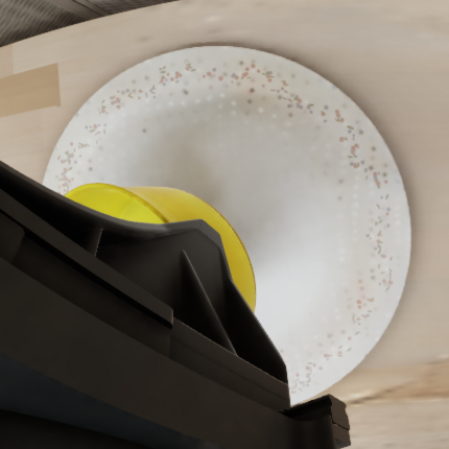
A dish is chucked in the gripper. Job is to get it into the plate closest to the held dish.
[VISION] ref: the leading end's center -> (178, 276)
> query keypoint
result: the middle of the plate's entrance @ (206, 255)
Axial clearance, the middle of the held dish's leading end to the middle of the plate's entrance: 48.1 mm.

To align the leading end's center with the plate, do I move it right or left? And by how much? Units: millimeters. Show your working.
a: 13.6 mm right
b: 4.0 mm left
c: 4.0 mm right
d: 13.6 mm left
Leading end at (178, 276), plate at (206, 255)
Gap along the axis ≈ 48.1 mm
Pushed straight in, it lands at (200, 252)
Its miss has a component of 6.1 px left
Scale that way ≈ 1.54 px/mm
Offset = 6.1 / 1.54 = 4.0 mm
Answer: c
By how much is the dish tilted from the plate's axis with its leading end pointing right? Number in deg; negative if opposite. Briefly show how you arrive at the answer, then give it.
Leading end at (178, 276)
10 mm back along its center line: (166, 283)
If it were straight, that would be at (172, 283)
The difference has a component of 7.0 px left
At about 1.9 px/mm, that's 7.0 / 1.9 = 3.7 mm
Its rear end leans asin(3.7 / 10) = 22° that way, so its leading end points right
Answer: 22
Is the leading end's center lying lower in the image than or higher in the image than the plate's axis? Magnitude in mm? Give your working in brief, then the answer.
Leading end at (178, 276), plate at (206, 255)
Gap along the axis ≈ 48.1 mm
Pushed straight in, it lands at (200, 252)
Its miss has a component of 2.1 px up in the image
Scale that way ≈ 1.52 px/mm
Offset = 2.1 / 1.52 = 1.4 mm
Answer: 1.4 mm higher
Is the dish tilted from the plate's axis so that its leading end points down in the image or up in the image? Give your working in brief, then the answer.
Leading end at (178, 276)
10 mm back along its center line: (166, 283)
If it were straight, that would be at (172, 283)
The difference has a component of 1.4 px down in the image
At about 1.86 px/mm, that's 1.4 / 1.86 = 0.8 mm
Its rear end leans asin(0.8 / 10) = 5° that way, so its leading end points up in the image
Answer: up
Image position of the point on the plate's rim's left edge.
(46, 241)
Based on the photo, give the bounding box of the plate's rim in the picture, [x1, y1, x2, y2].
[47, 63, 399, 410]
